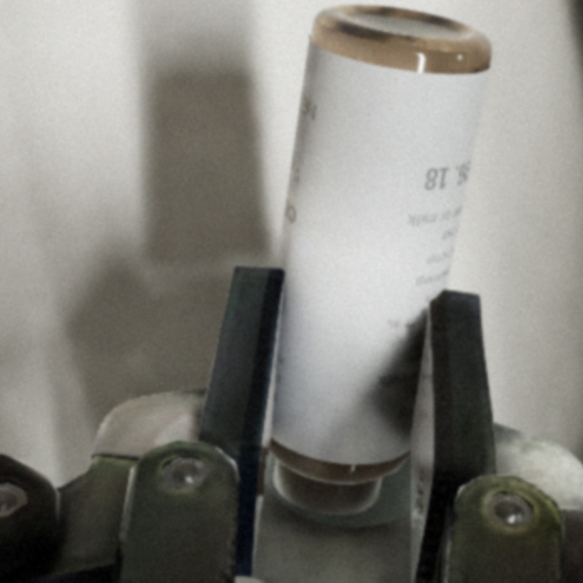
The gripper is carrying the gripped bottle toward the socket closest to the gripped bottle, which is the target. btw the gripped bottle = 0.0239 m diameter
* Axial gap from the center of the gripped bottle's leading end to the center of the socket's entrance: 0.0019 m
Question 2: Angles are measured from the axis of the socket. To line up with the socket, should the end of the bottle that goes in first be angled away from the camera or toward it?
away
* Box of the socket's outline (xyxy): [264, 428, 423, 527]
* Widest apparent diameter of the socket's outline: 161 px
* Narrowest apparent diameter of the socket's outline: 97 px
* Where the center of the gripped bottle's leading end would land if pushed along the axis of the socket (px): (324,494)
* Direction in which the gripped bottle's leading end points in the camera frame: [-0.14, 0.92, 0.36]
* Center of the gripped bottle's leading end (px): (326,484)
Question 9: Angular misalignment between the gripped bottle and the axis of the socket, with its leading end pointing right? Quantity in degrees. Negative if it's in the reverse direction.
-2
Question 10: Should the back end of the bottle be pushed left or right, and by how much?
Left, 2°
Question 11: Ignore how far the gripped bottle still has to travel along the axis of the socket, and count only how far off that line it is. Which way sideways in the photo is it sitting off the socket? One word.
left
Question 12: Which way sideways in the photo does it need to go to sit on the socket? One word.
right
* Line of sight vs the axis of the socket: 53°
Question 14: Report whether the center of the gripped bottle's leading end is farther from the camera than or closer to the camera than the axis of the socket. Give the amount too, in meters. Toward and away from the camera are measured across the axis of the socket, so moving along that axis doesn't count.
Closer, 0.0054 m
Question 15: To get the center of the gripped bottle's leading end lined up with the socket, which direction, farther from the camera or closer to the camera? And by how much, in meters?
Farther, 0.0054 m
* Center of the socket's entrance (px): (343,474)
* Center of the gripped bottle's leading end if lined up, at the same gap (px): (345,465)
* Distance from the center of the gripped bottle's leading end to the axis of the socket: 0.0060 m
